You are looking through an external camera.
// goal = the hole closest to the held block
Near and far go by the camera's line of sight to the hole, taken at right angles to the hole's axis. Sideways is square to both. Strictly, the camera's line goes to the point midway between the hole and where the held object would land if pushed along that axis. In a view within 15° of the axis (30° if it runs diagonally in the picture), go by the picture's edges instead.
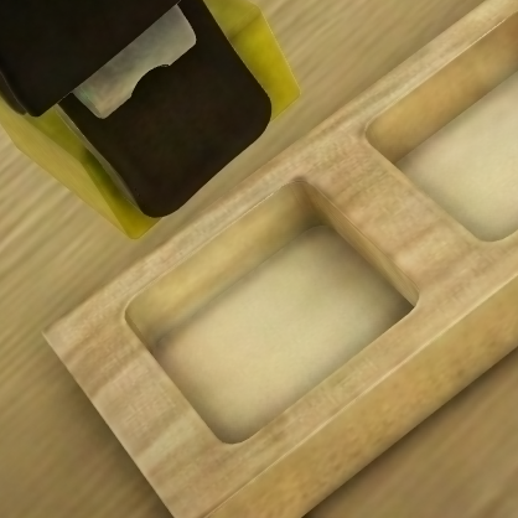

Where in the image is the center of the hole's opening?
(266, 304)

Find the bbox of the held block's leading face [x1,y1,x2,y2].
[16, 14, 306, 246]

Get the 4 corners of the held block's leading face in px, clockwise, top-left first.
(16, 149), (175, 14), (306, 95), (136, 246)

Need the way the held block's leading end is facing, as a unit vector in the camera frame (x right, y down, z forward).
[0.35, 0.65, 0.68]

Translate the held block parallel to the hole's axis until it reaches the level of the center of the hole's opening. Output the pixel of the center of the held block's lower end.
(283, 334)

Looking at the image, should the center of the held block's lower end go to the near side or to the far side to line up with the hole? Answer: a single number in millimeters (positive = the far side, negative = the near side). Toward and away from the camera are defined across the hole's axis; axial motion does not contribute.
+7

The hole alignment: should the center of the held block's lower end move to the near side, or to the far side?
Far side

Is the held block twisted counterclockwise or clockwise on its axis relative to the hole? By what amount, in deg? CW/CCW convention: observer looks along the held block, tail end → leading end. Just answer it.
Counterclockwise, 7.9 degrees

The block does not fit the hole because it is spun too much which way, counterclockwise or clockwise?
counterclockwise

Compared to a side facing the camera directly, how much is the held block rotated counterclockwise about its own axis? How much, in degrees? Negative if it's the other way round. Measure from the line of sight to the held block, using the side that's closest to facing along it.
+16.3

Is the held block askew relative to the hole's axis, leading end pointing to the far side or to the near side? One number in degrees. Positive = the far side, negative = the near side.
+1.1

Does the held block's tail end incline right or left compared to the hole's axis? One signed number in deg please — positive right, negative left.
+0.3
